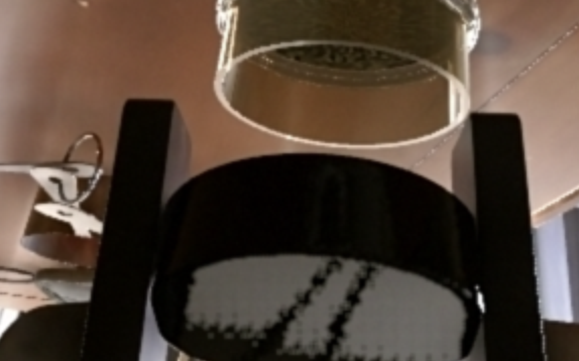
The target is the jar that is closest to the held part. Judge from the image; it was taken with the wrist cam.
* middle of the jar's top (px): (340, 100)
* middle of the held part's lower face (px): (319, 236)
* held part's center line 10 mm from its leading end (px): (315, 309)
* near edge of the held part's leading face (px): (324, 151)

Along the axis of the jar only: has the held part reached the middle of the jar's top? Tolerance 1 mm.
no
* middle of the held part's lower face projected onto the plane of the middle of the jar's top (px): (330, 104)
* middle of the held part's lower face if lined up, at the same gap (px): (331, 233)
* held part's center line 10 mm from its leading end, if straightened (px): (313, 313)

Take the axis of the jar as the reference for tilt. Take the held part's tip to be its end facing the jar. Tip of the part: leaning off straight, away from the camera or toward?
Away

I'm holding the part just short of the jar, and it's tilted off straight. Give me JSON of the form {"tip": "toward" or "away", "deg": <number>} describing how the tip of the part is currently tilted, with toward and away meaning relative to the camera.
{"tip": "away", "deg": 11}

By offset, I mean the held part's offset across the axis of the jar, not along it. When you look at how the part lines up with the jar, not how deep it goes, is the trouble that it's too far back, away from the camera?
Yes

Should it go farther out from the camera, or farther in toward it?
Farther in toward the camera, 2 mm.
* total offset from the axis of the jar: 2 mm
